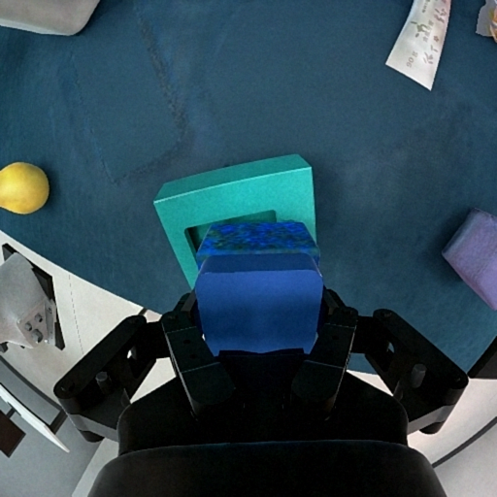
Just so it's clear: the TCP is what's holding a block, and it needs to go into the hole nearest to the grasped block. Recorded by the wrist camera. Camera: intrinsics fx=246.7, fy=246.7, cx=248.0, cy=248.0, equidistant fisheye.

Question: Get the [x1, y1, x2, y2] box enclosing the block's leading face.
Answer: [208, 221, 305, 303]

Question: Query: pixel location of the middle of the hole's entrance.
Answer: (238, 256)

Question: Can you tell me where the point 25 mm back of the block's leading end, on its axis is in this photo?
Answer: (258, 285)

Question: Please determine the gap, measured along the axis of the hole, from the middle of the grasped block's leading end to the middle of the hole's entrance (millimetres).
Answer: 11.3

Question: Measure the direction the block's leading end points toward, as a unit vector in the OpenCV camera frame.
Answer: [0.02, -0.41, 0.91]

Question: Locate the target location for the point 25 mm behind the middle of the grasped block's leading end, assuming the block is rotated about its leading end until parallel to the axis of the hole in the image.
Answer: (262, 291)

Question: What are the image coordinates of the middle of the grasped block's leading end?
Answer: (258, 266)

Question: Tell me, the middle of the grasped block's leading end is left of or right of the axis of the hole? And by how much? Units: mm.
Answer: 13.1 mm right

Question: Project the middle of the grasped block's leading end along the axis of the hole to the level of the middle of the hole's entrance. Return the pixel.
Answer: (256, 256)

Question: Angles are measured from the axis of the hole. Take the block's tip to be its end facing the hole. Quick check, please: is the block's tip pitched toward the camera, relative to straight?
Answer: No

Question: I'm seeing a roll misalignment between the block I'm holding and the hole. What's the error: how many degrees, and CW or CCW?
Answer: 9° CW

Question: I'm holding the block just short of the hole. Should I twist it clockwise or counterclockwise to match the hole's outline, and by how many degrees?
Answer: Counterclockwise, 9 degrees.

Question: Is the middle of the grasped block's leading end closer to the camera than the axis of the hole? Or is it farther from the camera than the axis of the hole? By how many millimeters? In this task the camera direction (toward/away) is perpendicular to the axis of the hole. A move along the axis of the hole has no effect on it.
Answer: 2.1 mm farther

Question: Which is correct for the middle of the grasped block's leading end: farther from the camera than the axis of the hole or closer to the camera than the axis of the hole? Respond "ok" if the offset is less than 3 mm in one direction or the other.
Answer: ok

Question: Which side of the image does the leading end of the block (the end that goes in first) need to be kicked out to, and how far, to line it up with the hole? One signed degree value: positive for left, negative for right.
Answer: 4°

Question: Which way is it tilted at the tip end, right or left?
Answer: right

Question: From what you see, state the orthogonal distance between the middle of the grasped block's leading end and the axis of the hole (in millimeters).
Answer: 13.3
